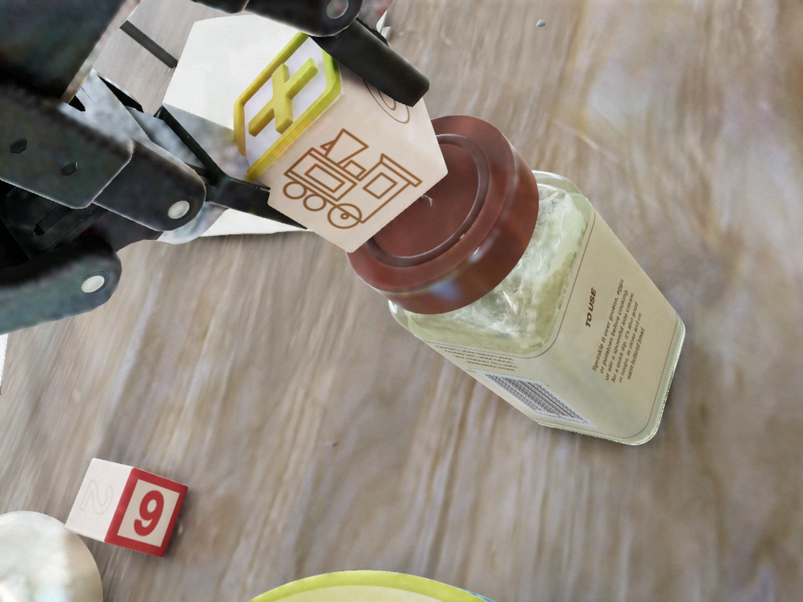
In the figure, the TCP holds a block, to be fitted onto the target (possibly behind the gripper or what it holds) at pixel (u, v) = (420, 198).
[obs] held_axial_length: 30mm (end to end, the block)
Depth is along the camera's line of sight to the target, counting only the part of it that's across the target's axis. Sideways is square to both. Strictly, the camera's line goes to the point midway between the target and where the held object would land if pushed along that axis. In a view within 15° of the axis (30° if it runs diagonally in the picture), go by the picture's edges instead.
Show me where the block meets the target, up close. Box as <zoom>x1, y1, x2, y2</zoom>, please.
<zoom>230, 30, 600, 400</zoom>
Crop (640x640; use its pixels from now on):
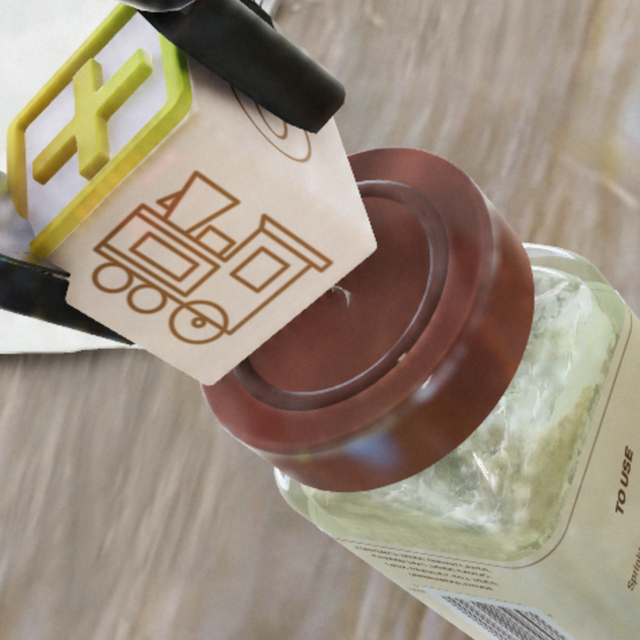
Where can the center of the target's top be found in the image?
(329, 290)
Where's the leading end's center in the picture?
(273, 247)
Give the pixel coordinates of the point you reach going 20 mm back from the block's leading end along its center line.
(152, 160)
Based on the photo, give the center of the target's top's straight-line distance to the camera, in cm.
18.6 cm
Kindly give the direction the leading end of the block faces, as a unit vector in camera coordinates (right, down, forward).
[0.68, 0.41, 0.61]
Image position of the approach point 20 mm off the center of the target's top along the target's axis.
(237, 204)
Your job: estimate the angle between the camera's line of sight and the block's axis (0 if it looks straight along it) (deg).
58
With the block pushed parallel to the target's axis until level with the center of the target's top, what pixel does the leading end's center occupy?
(315, 286)
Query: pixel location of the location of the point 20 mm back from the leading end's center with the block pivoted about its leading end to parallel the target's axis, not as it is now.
(172, 154)
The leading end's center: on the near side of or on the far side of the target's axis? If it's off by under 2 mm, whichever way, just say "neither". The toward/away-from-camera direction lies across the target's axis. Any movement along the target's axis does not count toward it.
Far side
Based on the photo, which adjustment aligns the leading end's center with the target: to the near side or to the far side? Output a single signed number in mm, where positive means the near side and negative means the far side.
3
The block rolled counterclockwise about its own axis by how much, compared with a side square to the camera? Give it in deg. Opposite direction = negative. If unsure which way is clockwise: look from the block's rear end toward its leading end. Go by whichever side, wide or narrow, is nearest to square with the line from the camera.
-24
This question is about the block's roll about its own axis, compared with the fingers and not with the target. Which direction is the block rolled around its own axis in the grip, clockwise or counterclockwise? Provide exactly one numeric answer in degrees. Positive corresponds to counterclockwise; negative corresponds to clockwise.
-13
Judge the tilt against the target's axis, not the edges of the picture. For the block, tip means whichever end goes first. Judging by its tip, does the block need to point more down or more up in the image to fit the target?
down
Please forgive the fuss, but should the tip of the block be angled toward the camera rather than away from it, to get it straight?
No
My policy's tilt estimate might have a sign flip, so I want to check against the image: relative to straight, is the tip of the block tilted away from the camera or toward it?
The tip is tilted toward the camera.
